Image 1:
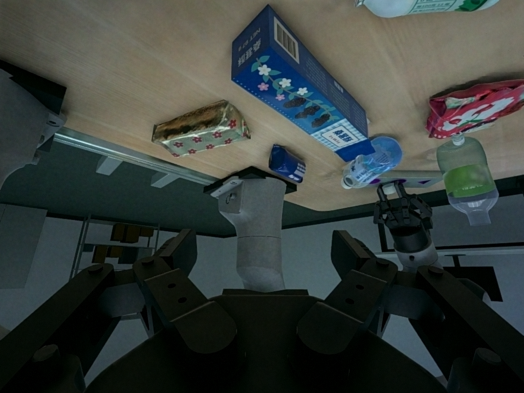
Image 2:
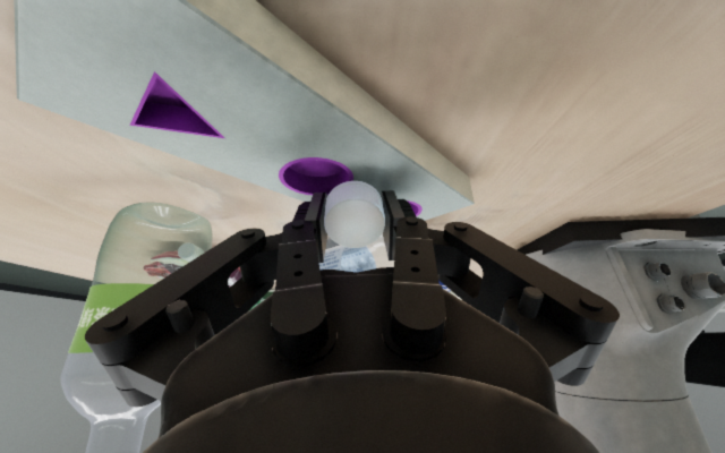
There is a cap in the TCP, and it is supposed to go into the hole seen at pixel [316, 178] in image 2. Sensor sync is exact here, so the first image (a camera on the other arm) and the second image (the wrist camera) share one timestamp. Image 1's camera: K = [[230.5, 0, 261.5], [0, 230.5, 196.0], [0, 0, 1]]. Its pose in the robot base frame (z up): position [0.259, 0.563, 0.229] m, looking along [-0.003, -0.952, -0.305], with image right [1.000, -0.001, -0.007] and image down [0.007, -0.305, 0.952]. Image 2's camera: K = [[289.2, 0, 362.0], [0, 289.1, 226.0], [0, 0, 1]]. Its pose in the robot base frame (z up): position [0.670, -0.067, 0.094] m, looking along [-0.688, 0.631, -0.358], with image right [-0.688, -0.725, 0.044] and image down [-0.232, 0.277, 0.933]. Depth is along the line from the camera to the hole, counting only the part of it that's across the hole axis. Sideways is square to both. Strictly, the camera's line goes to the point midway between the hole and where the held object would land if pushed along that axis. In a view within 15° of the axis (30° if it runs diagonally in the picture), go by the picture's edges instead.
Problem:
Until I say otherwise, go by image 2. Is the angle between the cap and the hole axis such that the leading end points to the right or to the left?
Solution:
Right
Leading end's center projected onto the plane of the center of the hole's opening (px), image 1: (388, 182)
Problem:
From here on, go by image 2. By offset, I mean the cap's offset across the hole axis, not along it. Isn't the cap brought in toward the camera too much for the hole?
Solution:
No
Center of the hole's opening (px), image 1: (398, 181)
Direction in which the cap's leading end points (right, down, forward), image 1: [-0.40, -0.91, -0.12]
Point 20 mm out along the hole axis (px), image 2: (316, 215)
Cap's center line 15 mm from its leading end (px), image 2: (354, 221)
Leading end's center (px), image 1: (388, 185)
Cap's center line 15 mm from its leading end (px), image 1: (390, 190)
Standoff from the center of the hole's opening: 8.8 mm
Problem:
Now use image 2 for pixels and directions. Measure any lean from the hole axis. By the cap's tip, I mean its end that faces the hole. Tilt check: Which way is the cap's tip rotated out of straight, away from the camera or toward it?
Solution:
The tip is rotated 34° away from the camera.
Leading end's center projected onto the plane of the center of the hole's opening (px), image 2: (353, 192)
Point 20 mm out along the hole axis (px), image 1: (399, 189)
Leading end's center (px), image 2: (354, 206)
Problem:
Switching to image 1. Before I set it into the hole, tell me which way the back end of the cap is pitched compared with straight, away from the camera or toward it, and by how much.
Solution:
Away from the camera by 34°
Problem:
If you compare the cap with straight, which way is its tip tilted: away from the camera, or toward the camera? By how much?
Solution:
Toward the camera, 34 degrees
